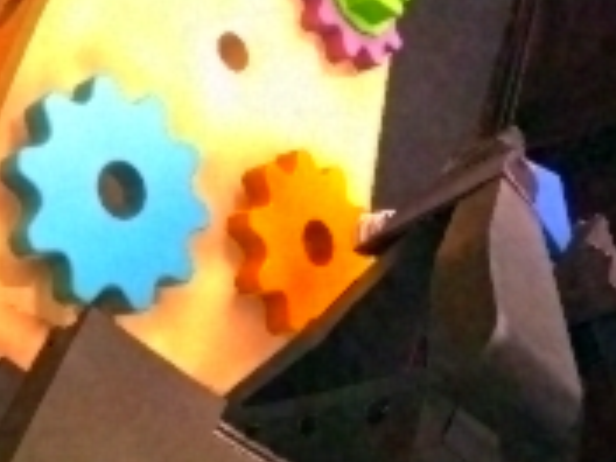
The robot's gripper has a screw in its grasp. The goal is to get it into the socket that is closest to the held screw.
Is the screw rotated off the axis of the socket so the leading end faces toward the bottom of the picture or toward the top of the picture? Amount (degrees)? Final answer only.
up, 4°

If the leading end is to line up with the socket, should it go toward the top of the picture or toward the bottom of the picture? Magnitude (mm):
0 mm

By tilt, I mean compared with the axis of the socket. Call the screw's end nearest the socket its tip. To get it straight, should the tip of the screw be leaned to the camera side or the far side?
Lean it 17° to the camera side.

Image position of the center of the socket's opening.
(318, 243)

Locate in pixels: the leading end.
(364, 234)

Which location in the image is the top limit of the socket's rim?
(313, 219)

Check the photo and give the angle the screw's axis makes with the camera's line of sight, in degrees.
37°

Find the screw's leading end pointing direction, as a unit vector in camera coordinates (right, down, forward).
[-0.66, 0.10, 0.74]

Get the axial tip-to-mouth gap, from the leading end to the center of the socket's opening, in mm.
16 mm

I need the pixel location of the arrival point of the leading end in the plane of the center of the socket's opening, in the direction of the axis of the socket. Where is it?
(318, 243)
